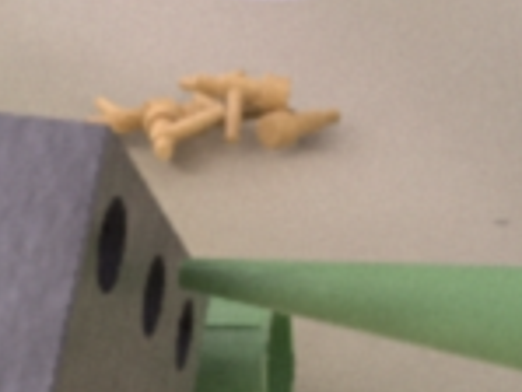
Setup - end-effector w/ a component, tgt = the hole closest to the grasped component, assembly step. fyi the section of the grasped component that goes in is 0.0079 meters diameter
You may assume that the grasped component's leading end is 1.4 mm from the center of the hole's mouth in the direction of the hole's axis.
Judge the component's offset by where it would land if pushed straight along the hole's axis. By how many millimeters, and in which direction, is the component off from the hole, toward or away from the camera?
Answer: 3.2 mm away from the camera

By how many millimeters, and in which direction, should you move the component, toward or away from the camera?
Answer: 3.2 mm toward the camera

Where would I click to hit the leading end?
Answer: [174, 271]

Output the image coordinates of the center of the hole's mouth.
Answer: [153, 296]

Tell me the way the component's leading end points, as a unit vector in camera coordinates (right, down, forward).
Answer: [-0.97, -0.12, 0.22]

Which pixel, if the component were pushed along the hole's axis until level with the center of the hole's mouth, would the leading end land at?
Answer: [163, 270]
